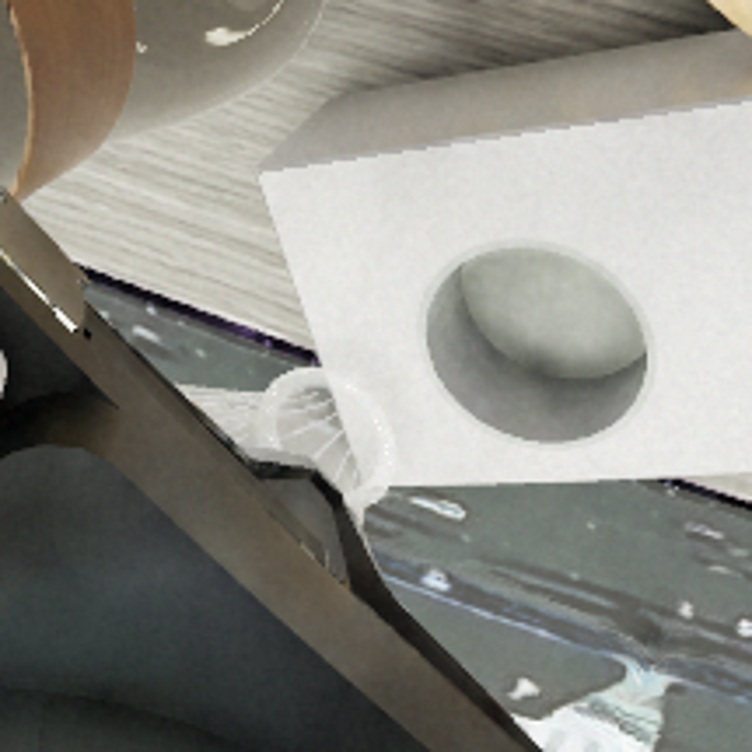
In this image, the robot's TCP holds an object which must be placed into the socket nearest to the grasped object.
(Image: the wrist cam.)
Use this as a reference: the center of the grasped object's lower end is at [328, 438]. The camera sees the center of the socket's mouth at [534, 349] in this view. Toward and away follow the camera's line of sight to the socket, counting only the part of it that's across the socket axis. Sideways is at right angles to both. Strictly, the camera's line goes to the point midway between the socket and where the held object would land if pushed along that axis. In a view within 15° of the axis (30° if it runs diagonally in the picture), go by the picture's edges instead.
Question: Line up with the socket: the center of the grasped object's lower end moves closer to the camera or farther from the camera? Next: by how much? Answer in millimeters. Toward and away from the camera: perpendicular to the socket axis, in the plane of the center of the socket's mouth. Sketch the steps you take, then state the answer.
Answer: Leading end at [328, 438], socket at [534, 349]
Gap along the axis ≈ 8.1 mm
Pushed straight in, it lands at [343, 416]
Its miss has a component of 153.8 px farther from the camera
Scale that way ≈ 3.75 px/mm
Offset = 153.8 / 3.75 = 41.0 mm
=> 41.0 mm closer
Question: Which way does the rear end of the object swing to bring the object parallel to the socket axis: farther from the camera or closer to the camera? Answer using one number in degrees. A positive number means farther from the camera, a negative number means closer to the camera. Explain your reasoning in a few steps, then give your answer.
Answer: Leading end at [328, 438]
10 mm back along its center line: [305, 458]
If it were straight, that would be at [310, 465]
The difference has a component of 2.9 px closer to the camera
At about 3.4 px/mm, that's 2.9 / 3.4 = 0.9 mm
Its rear end leans asin(0.9 / 10) = 5° that way, so its leading end points farther from the camera
=> 5
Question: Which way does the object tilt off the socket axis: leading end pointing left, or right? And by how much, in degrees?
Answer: 10 degrees right
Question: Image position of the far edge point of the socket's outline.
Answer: [486, 425]
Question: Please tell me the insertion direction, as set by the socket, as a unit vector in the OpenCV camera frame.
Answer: [0.38, -0.41, 0.83]
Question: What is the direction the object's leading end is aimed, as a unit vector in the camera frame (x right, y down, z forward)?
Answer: [0.49, -0.26, 0.83]
